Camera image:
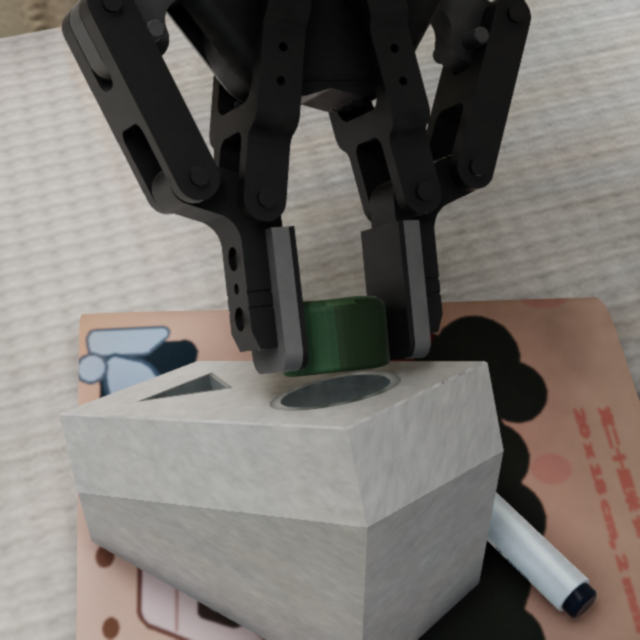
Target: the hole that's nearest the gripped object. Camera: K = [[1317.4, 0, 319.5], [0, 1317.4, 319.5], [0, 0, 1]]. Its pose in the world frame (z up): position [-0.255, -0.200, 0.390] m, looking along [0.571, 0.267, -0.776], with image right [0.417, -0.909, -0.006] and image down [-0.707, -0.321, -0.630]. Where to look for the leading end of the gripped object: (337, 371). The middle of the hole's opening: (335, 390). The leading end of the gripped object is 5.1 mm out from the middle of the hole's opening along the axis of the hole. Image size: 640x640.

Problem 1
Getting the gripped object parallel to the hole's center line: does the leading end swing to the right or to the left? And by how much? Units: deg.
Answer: Right, 5 degrees
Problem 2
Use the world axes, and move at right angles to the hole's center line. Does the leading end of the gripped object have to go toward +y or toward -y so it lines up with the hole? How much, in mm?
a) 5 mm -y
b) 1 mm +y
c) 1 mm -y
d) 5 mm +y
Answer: b
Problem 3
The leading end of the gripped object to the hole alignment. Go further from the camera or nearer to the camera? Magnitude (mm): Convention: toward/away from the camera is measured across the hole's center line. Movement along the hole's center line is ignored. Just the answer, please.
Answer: 0 mm
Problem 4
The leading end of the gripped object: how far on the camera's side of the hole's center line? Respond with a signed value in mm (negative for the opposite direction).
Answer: 0
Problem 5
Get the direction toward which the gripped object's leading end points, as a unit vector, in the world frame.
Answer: [-0.67, -0.42, -0.61]
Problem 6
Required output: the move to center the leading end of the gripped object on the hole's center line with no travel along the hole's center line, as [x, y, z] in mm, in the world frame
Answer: [-0.5, 1.4, -0.5]
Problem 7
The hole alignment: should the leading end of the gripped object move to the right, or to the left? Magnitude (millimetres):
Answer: Left, 2 mm
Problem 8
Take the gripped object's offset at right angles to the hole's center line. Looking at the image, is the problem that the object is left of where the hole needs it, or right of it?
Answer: It's right of it.
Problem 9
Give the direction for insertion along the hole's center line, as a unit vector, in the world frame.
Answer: [-0.50, -0.44, -0.74]
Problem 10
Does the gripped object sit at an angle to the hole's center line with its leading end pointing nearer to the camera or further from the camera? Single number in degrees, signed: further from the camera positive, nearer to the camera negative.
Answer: -11
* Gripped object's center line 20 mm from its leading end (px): (330, 300)
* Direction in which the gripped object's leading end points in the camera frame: [0.10, 0.99, -0.02]
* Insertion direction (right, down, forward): [0.20, 0.97, 0.17]
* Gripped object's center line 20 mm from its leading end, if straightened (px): (323, 301)
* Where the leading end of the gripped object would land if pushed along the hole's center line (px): (341, 389)
